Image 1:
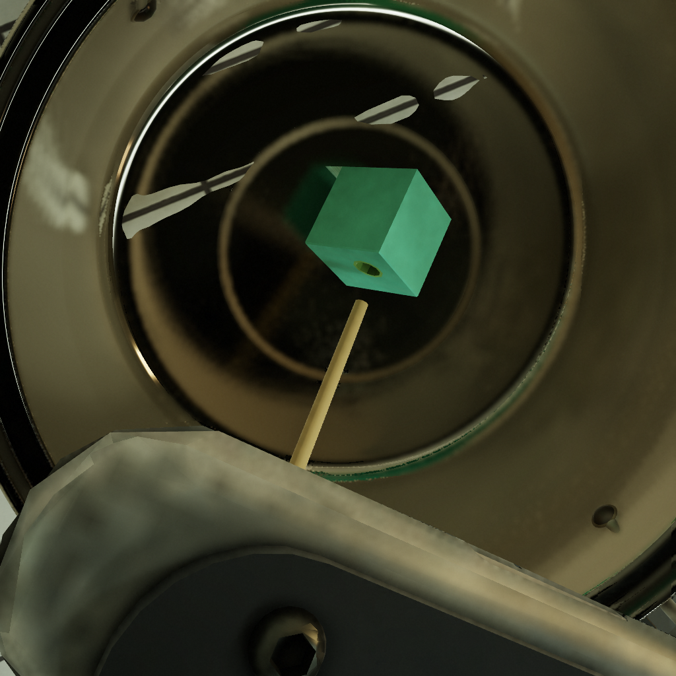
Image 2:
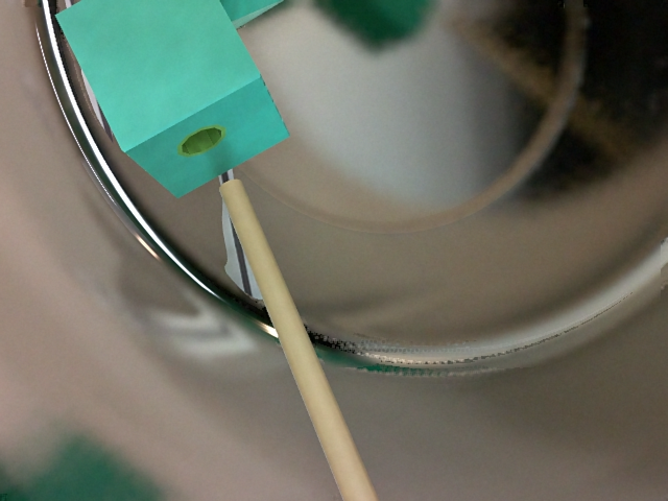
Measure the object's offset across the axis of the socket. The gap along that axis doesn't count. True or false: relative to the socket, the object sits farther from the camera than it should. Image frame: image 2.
False
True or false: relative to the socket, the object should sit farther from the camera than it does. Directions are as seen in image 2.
True
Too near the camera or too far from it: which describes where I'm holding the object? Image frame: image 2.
Too near the camera.
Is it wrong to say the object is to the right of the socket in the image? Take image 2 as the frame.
No
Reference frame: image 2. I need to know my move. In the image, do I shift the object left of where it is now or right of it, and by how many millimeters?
Left of it, 0.8 mm
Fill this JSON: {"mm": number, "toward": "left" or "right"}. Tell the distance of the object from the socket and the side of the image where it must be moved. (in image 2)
{"mm": 0.8, "toward": "left"}
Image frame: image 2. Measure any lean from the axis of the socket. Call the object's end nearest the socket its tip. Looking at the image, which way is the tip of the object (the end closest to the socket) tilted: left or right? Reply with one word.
right
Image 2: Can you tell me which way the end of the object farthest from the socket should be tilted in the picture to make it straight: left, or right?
Right
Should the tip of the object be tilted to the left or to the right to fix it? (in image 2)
The tip should be tilted to the left.
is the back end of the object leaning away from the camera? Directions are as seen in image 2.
no
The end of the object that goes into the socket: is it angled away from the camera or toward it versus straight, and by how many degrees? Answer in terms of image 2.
Away from the camera, 6.5°
